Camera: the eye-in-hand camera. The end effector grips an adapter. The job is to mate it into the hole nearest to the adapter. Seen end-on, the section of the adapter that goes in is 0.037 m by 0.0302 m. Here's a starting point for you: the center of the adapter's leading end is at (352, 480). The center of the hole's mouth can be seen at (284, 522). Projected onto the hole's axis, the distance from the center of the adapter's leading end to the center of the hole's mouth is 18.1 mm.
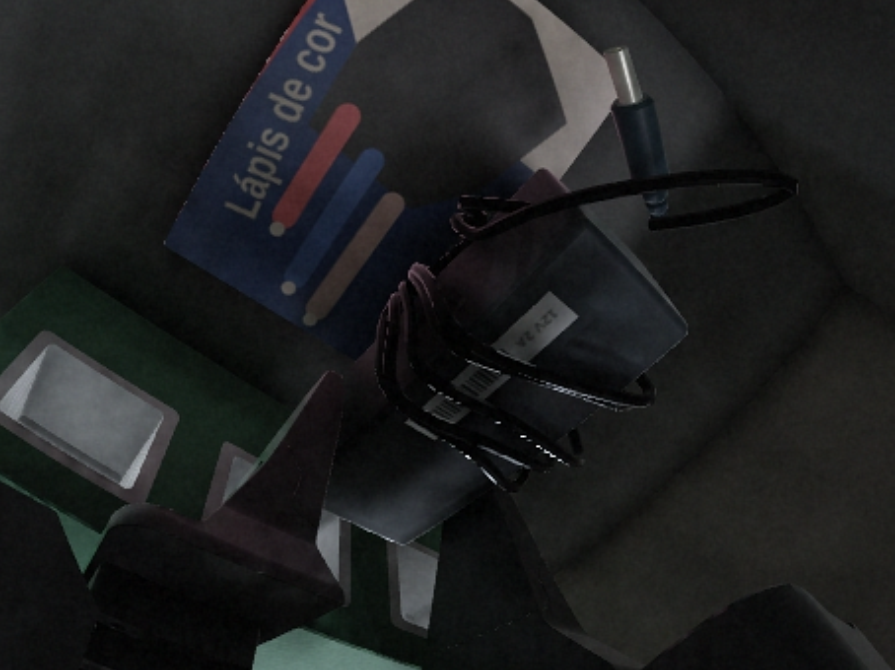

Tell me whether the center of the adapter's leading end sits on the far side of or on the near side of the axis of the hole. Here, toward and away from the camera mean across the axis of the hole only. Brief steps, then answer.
Leading end at (352, 480), hole at (284, 522)
Gap along the axis ≈ 18.1 mm
Pushed straight in, it lands at (314, 515)
Its miss has a component of 27.7 px to the far side
Scale that way ≈ 2.23 px/mm
Offset = 27.7 / 2.23 = 12.4 mm
So: Far side
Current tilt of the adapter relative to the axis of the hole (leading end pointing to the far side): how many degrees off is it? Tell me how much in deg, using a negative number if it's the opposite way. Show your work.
Leading end at (352, 480)
50 mm back along its center line: (483, 370)
If it were straight, that would be at (481, 356)
The difference has a component of 6.9 px to the near side
At about 1.1 px/mm, that's 6.9 / 1.1 = 6.3 mm
Its tail end leans asin(6.3 / 50) = 7° that way, so its leading end points to the far side
So: +7
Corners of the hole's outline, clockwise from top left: (234, 454), (339, 511), (337, 593), (213, 535)
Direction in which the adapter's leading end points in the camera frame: [-0.56, 0.63, 0.53]
